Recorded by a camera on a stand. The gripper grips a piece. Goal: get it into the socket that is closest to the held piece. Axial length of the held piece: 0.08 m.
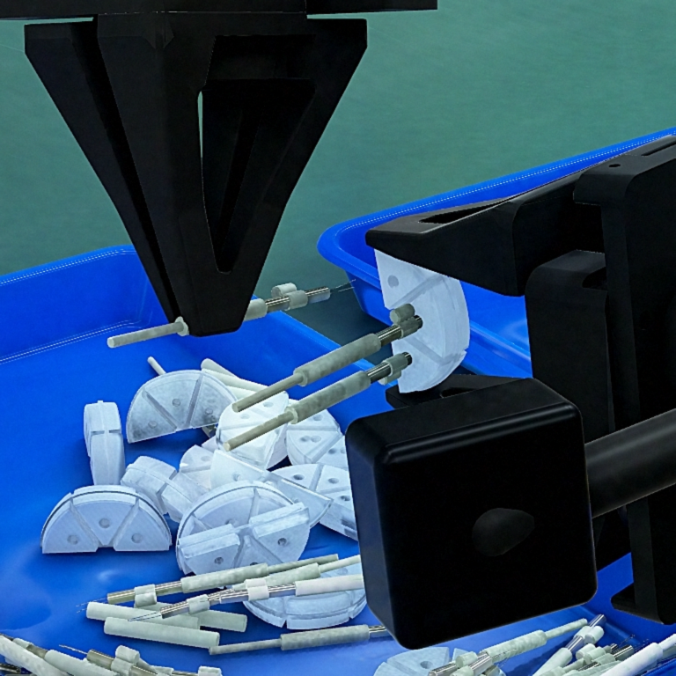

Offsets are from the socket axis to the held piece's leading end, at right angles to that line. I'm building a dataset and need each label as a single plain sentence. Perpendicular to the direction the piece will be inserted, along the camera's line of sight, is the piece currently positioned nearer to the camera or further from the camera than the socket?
It is positioned further from the camera.
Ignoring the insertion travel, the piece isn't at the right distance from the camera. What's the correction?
Bring it closer to the camera.
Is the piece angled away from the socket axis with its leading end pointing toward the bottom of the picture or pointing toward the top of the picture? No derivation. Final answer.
down
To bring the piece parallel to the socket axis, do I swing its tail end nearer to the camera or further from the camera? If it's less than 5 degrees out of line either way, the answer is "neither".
neither
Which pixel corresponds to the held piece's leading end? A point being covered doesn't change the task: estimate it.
[354, 283]
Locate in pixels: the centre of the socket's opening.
[394, 281]
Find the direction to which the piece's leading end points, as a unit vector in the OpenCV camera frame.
[0.69, -0.18, 0.70]
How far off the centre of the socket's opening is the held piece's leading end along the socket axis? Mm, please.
0.1 mm
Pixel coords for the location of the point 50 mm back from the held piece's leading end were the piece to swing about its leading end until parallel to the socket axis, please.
[212, 345]
